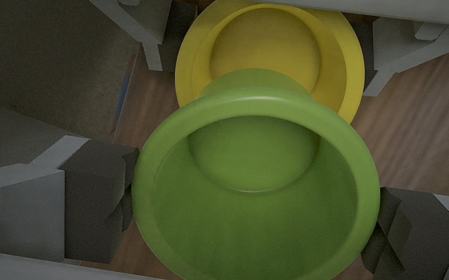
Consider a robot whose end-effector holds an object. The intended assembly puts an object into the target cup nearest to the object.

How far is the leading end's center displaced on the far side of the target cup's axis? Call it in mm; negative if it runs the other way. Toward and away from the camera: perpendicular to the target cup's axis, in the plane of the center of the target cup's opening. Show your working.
Leading end at [253, 134], target cup at [268, 84]
Gap along the axis ≈ 5.8 mm
Pushed straight in, it lands at [253, 128]
Its miss has a component of 42.6 px further from the camera
Scale that way ≈ 3.27 px/mm
Offset = 42.6 / 3.27 = 13.0 mm
So: 13.0
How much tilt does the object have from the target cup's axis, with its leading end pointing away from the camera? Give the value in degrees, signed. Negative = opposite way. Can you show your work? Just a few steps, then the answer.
If it were straight, the object would be seen about 19° from end-on
It's seen about 24° from end-on
Its tail end leans 24 - 19 = 5° further from the camera, so its leading end points nearer to the camera
So: -5
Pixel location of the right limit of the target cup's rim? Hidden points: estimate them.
[347, 78]
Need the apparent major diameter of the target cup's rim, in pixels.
156 px
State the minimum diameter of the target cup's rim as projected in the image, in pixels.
150 px
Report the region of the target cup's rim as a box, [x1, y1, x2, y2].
[191, 4, 347, 155]
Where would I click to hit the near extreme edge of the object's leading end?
[247, 67]
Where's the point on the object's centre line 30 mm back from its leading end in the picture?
[252, 191]
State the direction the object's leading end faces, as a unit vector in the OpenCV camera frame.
[0.07, -0.43, 0.90]
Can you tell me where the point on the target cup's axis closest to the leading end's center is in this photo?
[269, 89]
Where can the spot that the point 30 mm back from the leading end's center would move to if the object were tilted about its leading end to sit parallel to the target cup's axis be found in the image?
[253, 180]
